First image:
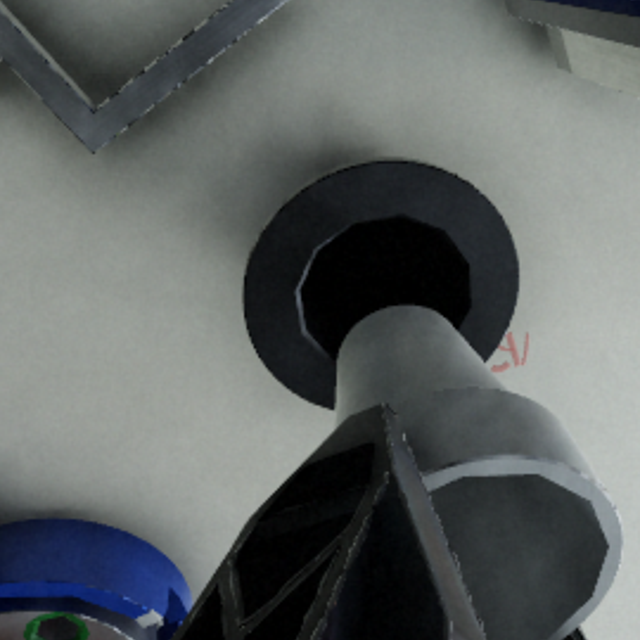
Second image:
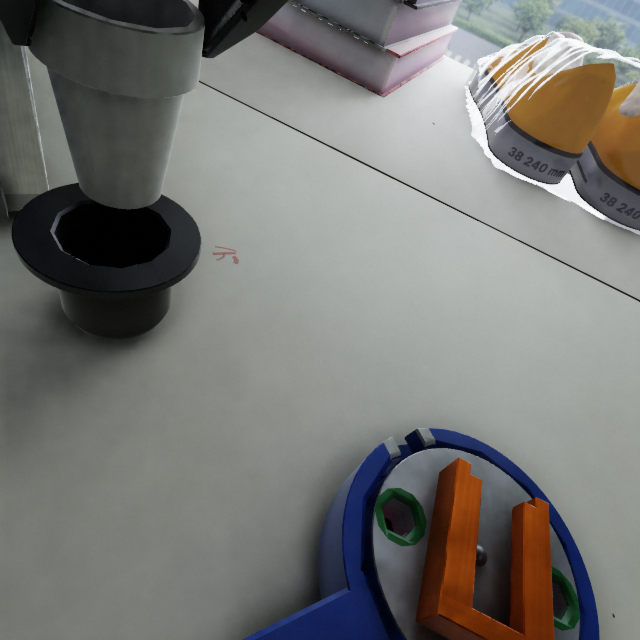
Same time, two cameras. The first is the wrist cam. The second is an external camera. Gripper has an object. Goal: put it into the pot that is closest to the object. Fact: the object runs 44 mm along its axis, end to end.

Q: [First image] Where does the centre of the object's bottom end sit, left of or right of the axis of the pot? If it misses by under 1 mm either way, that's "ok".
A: left
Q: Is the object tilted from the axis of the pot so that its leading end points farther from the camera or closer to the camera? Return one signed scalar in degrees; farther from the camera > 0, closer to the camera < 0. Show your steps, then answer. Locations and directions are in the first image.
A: Leading end at x=399, y=359
30 mm back along its center line: x=444, y=488
If it were straight, that would be at x=448, y=484
The difference has a component of 3.3 px farther from the camera
At about 6.14 px/mm, that's 3.3 / 6.14 = 0.5 mm
Its tail end leans asin(0.5 / 30) = 1° that way, so its leading end points closer to the camera
=> -1
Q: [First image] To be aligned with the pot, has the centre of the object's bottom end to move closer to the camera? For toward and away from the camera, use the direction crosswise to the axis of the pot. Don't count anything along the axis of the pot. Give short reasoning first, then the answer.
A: The first image: leading end at x=399, y=359, pot at x=385, y=299
The second image: leading end at x=121, y=186, pot at x=114, y=230
Let g be the gap along the axis, d the offset away from the first image's camera, and s the offset to the right in the first image
s ≈ -1.6 mm
In the first image it looks 9.7 mm out along the axis: 0.47 g + 0.88 d + 0.01 s = 9.7
In the second image it looks 11.7 mm out along the axis: 0.78 g + 0.04 d + 0.63 s = 11.7
Solving: g = 16.2 mm, d = 2.4 mm
=> yes
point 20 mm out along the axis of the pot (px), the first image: x=409, y=356
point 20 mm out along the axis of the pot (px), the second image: x=110, y=169
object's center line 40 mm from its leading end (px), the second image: x=118, y=16
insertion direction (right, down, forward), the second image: [-0.30, 0.64, 0.71]
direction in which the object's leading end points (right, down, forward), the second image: [-0.32, 0.63, 0.71]
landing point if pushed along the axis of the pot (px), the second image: x=123, y=233
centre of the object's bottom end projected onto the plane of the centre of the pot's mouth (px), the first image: x=381, y=313
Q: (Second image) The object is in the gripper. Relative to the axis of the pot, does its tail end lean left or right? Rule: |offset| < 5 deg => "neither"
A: neither
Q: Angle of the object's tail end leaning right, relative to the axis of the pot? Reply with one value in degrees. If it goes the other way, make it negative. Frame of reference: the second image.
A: +1
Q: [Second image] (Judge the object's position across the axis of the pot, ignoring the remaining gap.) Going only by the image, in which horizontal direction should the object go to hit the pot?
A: Leftward
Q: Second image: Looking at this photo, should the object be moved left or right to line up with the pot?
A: It should be moved left.
